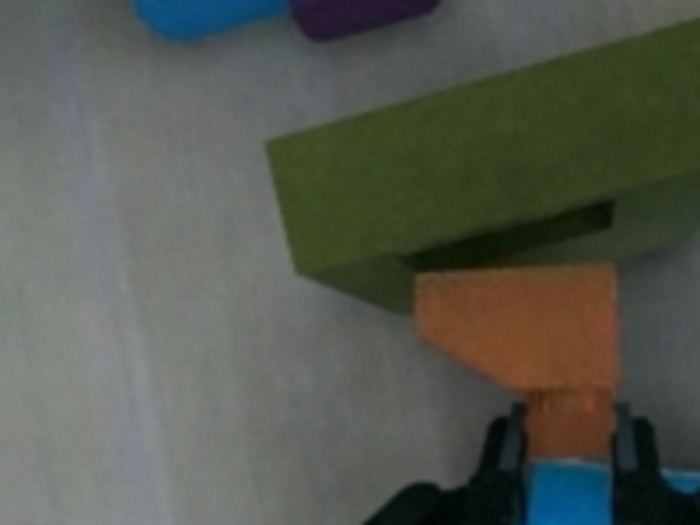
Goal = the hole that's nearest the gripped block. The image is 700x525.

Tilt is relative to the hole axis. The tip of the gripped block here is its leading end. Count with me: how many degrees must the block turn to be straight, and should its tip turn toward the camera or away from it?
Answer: 8 degrees, toward the camera.
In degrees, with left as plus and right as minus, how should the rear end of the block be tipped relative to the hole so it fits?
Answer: -12°
